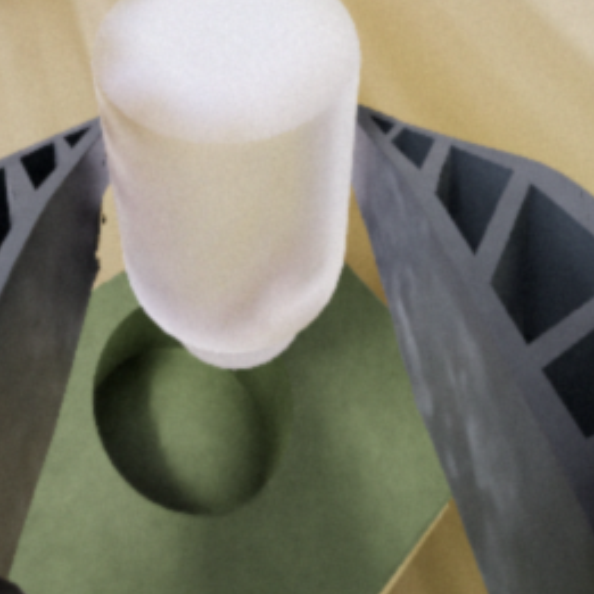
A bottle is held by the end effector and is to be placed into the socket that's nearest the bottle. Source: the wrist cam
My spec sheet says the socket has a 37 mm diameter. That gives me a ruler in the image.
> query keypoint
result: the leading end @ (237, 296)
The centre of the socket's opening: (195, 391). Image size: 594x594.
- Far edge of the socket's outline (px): (230, 303)
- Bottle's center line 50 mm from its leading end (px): (227, 68)
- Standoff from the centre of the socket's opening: 31.7 mm

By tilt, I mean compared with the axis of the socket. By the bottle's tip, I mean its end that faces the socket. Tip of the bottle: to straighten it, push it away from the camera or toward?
Toward

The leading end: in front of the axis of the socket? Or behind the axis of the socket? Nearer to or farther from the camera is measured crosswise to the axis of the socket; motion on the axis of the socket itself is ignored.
In front
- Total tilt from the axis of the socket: 15.2 degrees
